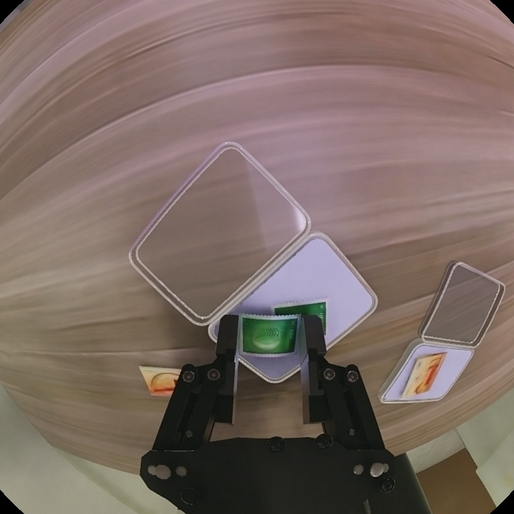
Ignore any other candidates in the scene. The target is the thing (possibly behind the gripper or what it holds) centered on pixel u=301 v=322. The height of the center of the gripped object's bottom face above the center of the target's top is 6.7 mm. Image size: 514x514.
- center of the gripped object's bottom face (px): (269,335)
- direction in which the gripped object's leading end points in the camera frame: [0.02, -0.26, 0.97]
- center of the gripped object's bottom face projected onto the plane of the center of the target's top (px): (269,328)
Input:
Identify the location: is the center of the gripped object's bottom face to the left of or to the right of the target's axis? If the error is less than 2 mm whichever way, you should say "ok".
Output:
left
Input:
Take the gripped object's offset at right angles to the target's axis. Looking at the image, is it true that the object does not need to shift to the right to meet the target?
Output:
No
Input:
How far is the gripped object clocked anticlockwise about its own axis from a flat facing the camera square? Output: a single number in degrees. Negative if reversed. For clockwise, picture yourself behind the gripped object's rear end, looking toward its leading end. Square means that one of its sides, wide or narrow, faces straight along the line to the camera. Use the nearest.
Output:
-4
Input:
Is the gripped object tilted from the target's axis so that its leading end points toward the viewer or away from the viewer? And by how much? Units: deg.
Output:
0°
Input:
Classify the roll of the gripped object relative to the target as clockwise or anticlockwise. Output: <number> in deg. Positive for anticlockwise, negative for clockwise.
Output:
-8
